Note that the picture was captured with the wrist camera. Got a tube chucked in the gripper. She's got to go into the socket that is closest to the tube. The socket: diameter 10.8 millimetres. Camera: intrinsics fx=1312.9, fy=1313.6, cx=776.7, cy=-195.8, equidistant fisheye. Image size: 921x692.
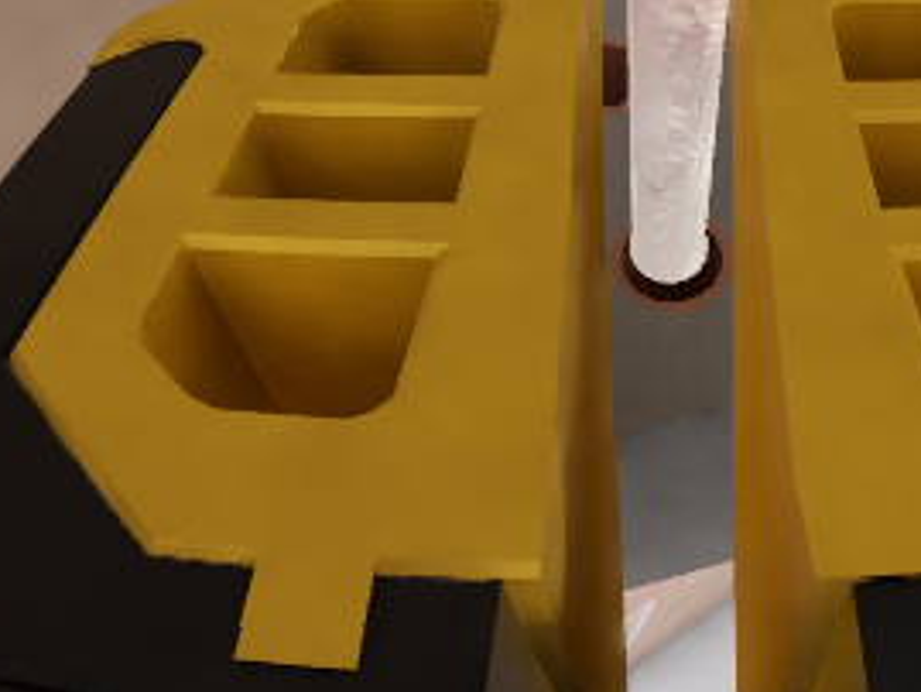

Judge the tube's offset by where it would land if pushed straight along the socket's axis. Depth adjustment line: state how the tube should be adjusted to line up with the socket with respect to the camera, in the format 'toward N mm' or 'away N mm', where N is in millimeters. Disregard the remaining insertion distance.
away 8 mm
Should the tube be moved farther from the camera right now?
Yes
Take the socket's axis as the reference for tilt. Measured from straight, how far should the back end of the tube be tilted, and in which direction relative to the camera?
9°, away from the camera
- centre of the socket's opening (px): (671, 258)
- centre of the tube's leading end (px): (668, 247)
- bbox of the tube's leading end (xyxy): [629, 212, 707, 283]
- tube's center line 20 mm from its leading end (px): (672, 152)
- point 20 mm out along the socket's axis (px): (669, 149)
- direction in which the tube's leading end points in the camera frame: [-0.09, 0.67, 0.74]
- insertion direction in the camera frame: [-0.05, 0.78, 0.62]
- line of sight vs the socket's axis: 32°
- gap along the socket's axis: 15 mm
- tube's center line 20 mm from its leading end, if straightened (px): (665, 120)
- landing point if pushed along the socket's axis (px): (670, 320)
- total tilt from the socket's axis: 9°
